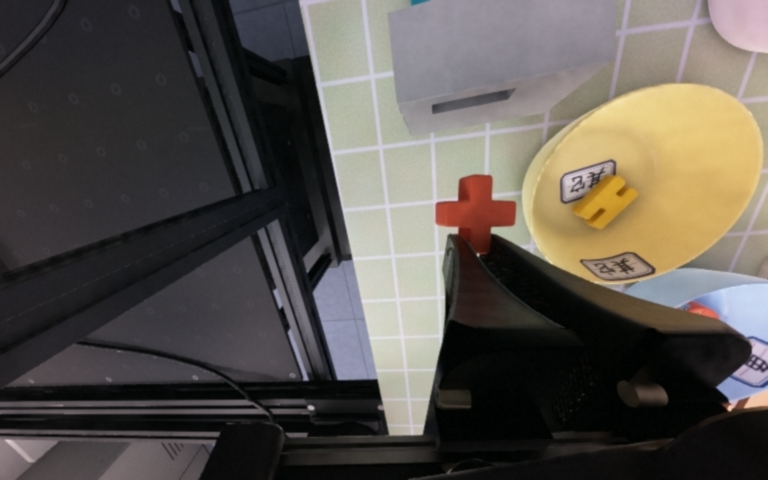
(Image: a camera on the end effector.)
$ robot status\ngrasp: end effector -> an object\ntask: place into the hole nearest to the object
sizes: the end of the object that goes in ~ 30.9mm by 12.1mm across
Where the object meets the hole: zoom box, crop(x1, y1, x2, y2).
crop(330, 50, 560, 280)
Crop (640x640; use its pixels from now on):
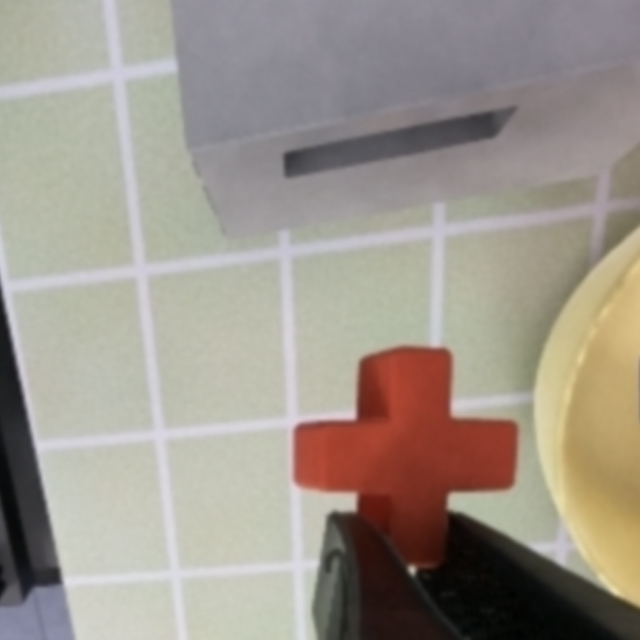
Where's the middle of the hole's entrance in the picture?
(391, 145)
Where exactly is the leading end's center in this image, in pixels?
(403, 350)
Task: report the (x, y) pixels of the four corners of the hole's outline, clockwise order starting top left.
(282, 152), (520, 104), (495, 138), (284, 179)
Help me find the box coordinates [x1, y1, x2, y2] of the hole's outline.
[282, 104, 520, 179]
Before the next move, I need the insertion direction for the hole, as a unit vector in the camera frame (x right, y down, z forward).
[-0.12, -0.98, -0.15]
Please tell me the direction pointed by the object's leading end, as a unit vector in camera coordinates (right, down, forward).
[-0.02, -0.99, -0.12]
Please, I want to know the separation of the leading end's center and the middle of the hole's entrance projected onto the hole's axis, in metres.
0.030 m
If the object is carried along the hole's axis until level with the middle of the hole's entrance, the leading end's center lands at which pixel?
(390, 146)
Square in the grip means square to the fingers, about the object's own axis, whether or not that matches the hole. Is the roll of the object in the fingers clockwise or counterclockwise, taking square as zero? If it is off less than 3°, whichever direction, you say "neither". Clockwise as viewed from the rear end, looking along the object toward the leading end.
clockwise
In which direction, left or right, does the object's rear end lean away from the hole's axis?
left
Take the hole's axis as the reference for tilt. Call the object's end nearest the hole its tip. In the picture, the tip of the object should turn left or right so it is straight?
left
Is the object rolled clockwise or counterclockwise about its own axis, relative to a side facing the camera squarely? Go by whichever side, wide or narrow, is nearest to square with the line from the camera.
clockwise
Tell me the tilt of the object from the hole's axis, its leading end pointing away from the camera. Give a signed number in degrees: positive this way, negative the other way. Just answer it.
+4
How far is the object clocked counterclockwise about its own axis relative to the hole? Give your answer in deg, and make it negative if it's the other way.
-22
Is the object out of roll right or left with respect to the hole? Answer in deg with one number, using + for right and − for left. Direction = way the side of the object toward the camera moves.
+22
